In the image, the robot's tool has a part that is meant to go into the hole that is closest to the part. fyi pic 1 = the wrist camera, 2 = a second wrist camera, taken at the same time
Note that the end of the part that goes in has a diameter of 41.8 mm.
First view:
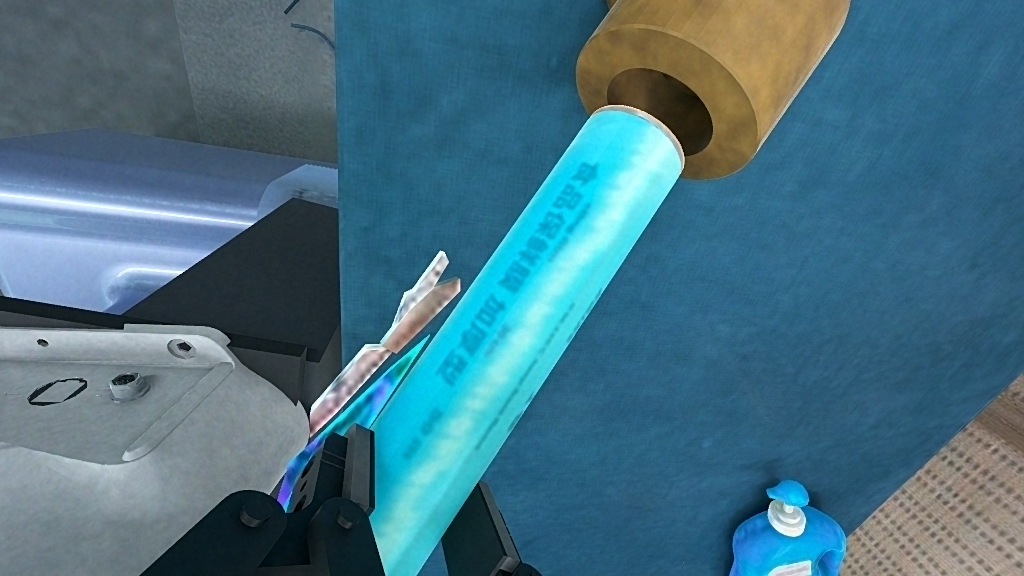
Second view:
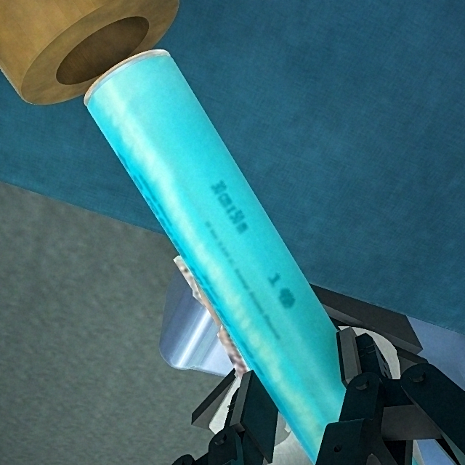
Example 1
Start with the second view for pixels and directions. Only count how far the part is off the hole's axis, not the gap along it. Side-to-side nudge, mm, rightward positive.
-2 mm

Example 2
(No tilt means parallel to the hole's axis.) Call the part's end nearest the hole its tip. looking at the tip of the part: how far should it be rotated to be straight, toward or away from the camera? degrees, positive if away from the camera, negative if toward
-4°

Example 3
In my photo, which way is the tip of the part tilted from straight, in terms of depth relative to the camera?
Away from the camera

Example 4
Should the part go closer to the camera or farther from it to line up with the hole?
Closer

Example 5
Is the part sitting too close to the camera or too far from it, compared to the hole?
Too far

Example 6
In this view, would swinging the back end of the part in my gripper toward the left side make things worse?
Yes
